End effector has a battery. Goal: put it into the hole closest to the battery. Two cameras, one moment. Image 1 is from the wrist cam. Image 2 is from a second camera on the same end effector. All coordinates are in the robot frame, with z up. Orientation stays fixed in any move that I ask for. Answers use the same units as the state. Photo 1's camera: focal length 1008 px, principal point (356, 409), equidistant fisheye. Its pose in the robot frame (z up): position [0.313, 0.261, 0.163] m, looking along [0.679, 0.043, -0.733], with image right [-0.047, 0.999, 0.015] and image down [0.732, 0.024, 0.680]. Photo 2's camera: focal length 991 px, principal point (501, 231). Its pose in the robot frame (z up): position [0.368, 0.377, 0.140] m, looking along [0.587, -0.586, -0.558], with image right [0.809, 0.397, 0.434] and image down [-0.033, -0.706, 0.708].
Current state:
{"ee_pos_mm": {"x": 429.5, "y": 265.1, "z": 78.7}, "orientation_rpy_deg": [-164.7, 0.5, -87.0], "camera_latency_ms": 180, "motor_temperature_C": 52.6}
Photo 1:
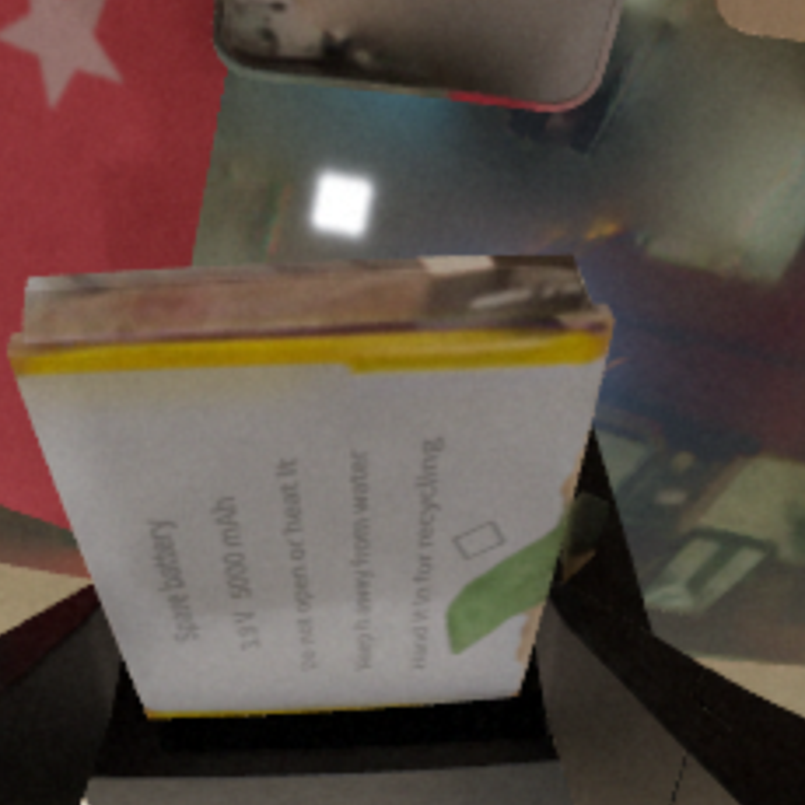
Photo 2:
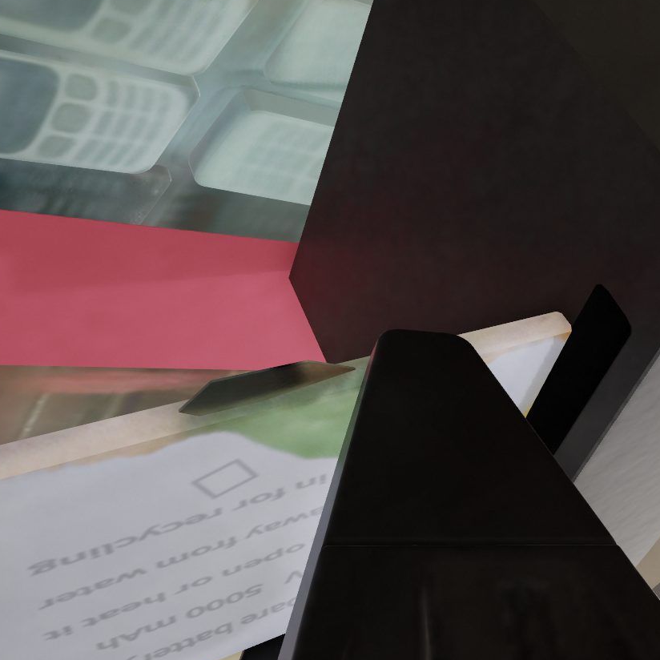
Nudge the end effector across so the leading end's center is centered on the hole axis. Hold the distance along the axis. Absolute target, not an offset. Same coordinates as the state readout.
{"x": 429.3, "y": 269.5, "z": 81.7}
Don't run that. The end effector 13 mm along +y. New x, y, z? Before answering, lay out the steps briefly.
Now at {"x": 429.5, "y": 265.1, "z": 78.7}
Move by {"x": 0.0, "y": 13.0, "z": 0.0}
x: 429.5 + 0.0 = 429.5
y: 265.1 + 13.0 = 278.1
z: 78.7 + 0.0 = 78.7
Answer: {"x": 429.5, "y": 278.1, "z": 78.7}
